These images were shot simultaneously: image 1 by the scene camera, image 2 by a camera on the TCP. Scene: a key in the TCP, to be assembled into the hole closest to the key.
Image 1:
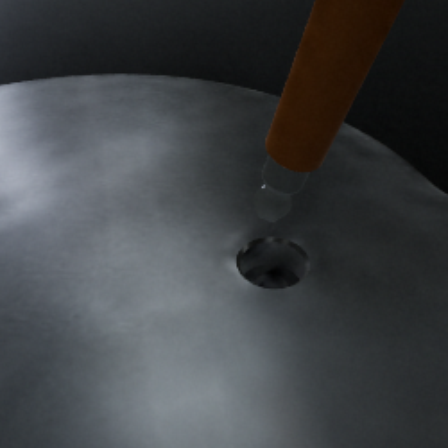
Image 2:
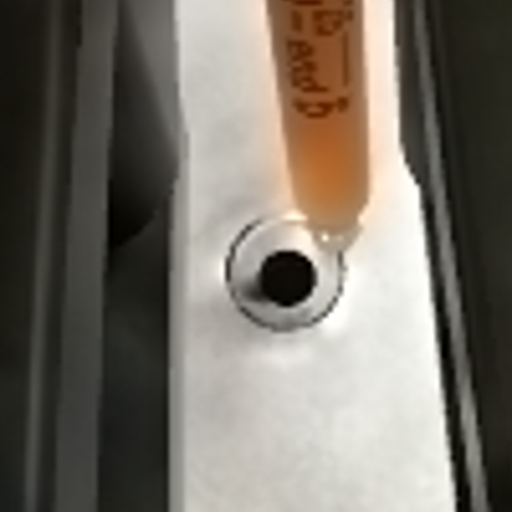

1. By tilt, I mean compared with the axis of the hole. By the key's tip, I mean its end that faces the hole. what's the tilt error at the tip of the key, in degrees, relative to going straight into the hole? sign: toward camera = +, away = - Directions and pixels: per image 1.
-7°
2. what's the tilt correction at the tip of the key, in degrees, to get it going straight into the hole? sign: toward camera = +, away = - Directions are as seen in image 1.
+7°
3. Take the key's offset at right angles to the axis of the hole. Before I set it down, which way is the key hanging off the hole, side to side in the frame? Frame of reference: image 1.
Left
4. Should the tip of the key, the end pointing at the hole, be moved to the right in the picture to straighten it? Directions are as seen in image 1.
Yes
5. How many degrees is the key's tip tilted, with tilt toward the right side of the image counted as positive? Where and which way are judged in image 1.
-14°
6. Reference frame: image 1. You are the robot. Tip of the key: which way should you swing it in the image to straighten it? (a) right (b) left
a
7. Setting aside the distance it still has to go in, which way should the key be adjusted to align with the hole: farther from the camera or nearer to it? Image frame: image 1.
Farther
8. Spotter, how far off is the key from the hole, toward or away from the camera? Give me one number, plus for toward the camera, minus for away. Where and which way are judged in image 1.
+5.6 mm
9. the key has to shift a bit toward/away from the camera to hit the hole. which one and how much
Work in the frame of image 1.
away, 5.6 mm
